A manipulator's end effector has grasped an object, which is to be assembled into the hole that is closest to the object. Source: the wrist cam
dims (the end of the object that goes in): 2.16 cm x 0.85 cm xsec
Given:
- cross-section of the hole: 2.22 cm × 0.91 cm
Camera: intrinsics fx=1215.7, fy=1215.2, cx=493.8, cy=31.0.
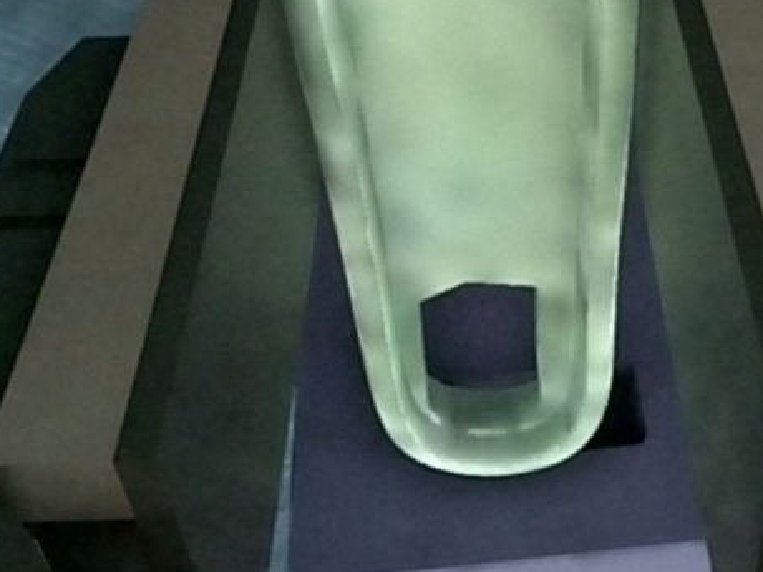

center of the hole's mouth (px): (534, 412)
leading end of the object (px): (495, 439)
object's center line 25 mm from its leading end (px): (482, 298)
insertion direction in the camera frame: [0.14, 0.65, 0.75]
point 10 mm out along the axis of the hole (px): (523, 369)
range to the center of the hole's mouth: 13.1 cm
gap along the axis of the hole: 2.1 mm
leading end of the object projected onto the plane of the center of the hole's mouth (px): (498, 447)
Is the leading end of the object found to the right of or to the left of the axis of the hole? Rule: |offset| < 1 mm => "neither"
left
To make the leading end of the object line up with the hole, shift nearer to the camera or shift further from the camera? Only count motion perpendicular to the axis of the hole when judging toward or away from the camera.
further
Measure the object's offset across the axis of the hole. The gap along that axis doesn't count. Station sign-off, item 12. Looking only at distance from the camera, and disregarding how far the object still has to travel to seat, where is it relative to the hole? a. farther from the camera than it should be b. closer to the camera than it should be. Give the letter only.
b
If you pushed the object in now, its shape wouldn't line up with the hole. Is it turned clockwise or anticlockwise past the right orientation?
It's turned clockwise past it.
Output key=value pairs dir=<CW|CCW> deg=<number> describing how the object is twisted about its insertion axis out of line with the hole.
dir=CW deg=2
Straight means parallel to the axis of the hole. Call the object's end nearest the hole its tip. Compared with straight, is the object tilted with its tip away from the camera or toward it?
It's tilted with its tip toward the camera.
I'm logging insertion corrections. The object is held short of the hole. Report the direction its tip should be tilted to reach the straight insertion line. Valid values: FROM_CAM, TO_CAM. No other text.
FROM_CAM
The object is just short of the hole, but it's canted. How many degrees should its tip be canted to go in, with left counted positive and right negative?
-6°
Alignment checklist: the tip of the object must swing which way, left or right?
right
